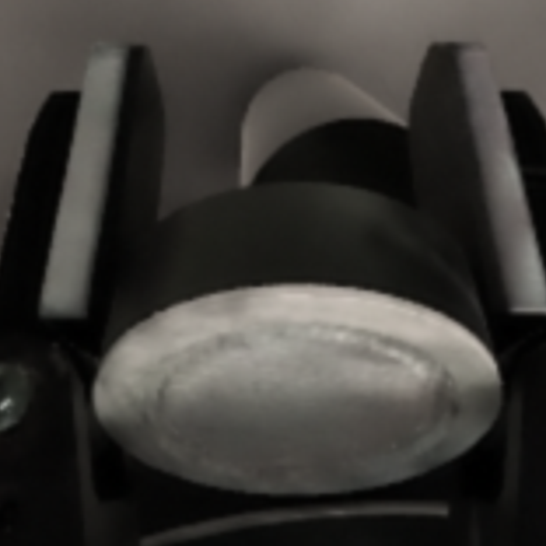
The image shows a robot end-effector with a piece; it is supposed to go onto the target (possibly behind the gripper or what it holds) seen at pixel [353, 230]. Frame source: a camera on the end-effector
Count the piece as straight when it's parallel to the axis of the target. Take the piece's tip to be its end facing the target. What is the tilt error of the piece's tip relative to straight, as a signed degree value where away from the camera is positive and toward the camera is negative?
-26°
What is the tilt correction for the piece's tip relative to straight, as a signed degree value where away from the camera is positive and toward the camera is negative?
+26°
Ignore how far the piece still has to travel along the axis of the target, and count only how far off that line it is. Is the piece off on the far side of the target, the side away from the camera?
No
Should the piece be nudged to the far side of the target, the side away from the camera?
Yes
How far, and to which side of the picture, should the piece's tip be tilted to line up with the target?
10° to the left
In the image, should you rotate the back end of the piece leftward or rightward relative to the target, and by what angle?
Rightward, 10°
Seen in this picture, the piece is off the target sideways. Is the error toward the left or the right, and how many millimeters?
Toward the left, 11.1 mm
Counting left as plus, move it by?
-11.1 mm
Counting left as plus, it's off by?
11.1 mm
